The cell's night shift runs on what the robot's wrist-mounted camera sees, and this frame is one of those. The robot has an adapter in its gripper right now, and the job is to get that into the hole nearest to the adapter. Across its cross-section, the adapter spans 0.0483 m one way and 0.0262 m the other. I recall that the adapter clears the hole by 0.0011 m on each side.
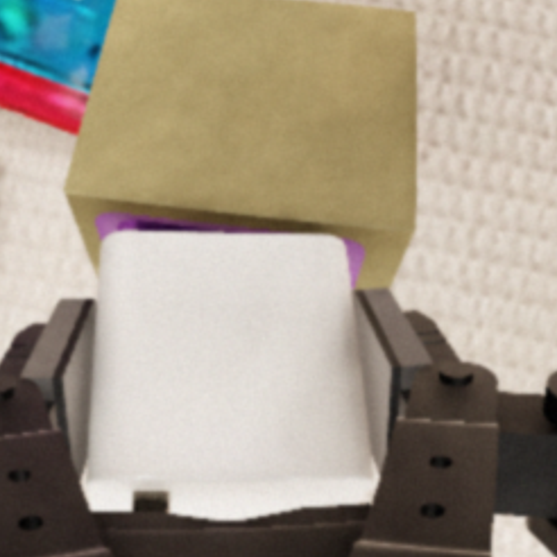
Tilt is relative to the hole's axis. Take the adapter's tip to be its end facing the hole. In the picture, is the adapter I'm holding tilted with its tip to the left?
Yes
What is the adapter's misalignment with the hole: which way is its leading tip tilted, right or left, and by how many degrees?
Left, 9 degrees
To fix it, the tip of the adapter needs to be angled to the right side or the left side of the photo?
It needs to be angled to the right side.
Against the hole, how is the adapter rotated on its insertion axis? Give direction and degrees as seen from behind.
Clockwise 5°
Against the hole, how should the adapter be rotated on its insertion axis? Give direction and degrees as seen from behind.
Anticlockwise 5°
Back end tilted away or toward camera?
toward
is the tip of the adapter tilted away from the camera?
yes
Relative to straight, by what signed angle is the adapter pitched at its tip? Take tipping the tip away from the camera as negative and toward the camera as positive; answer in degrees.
-9°
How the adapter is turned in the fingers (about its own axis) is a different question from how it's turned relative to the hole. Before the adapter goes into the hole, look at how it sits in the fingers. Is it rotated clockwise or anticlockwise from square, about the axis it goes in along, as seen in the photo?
It's rotated clockwise from square.
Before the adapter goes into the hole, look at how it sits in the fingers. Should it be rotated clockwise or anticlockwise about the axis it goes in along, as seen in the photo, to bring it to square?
It should be rotated anticlockwise.
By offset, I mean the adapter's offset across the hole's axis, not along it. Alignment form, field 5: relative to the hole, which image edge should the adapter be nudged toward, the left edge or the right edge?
Right edge
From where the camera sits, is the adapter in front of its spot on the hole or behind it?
in front
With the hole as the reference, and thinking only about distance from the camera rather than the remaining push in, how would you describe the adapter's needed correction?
Further from the camera
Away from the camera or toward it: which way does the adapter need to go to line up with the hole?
away
